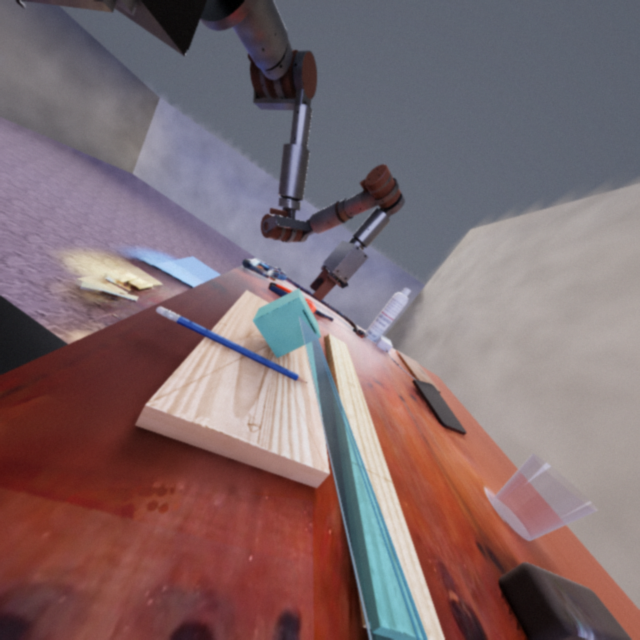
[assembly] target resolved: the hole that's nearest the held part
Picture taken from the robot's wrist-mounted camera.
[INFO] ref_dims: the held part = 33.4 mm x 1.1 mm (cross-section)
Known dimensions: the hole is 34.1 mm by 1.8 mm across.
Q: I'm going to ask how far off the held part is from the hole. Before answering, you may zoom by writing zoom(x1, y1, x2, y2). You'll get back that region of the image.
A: zoom(260, 290, 360, 390)
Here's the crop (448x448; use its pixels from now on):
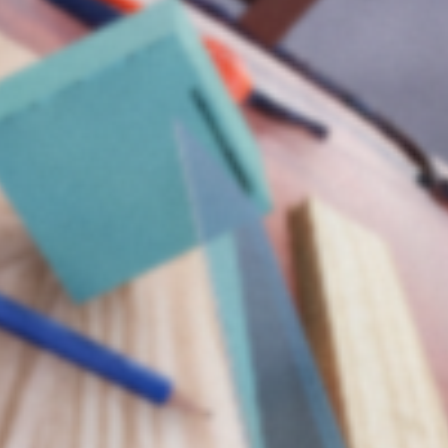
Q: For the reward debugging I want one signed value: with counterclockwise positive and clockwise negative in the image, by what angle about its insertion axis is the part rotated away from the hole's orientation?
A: 12°
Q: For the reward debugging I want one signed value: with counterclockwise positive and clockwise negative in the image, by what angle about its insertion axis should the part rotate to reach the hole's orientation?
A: -12°
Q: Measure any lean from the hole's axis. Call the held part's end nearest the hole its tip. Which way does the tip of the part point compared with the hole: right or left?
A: Left
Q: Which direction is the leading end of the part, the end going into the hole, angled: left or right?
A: left
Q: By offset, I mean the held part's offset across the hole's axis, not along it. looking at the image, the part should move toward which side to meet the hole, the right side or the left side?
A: the right side
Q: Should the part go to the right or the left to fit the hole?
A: It should go to the right.
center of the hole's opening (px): [221, 142]
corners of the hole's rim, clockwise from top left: [188, 89], [195, 86], [253, 192], [247, 195]
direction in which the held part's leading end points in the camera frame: [-0.16, -0.34, 0.93]
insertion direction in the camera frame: [-0.09, -0.36, 0.93]
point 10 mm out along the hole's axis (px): [223, 156]
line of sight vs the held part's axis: 23°
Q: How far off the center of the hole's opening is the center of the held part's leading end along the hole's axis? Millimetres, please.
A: Hard to tell from this far: roughly 0 to 23 mm. A closer look would help.
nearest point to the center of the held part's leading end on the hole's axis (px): [224, 164]
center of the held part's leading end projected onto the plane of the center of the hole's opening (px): [213, 142]
